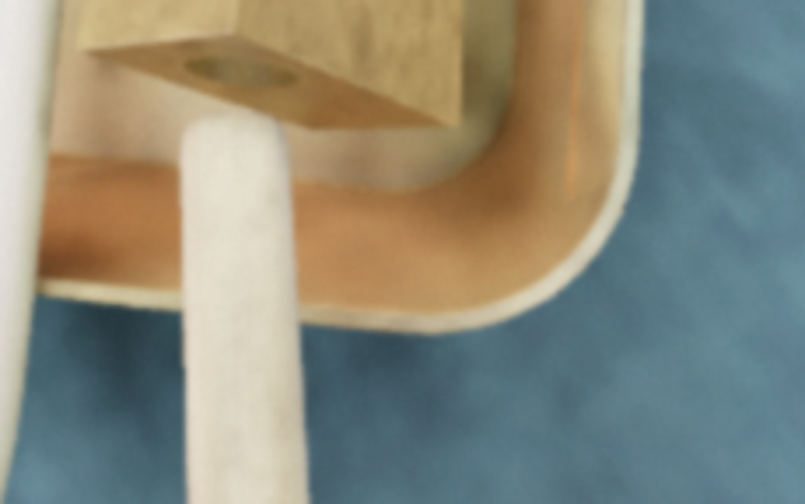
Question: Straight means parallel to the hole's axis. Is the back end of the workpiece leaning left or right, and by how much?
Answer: Right, 9°
